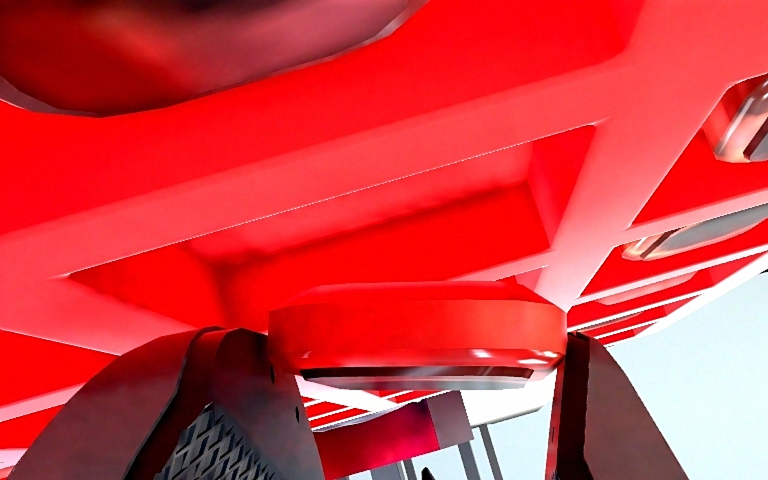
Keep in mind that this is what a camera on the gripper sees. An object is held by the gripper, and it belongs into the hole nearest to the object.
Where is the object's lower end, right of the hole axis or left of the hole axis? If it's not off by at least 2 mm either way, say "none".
right

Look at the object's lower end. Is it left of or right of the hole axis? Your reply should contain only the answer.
right

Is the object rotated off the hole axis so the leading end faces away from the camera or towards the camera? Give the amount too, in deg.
towards, 1 degree

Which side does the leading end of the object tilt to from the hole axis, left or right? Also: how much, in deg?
right, 16 degrees

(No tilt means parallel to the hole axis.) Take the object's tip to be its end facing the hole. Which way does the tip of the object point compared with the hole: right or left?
Right
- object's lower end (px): (422, 305)
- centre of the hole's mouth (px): (368, 261)
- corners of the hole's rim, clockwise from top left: (62, 278), (608, 116), (550, 250), (229, 344)
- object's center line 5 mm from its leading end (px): (422, 346)
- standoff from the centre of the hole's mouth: 7.1 mm
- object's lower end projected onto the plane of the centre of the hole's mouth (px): (406, 251)
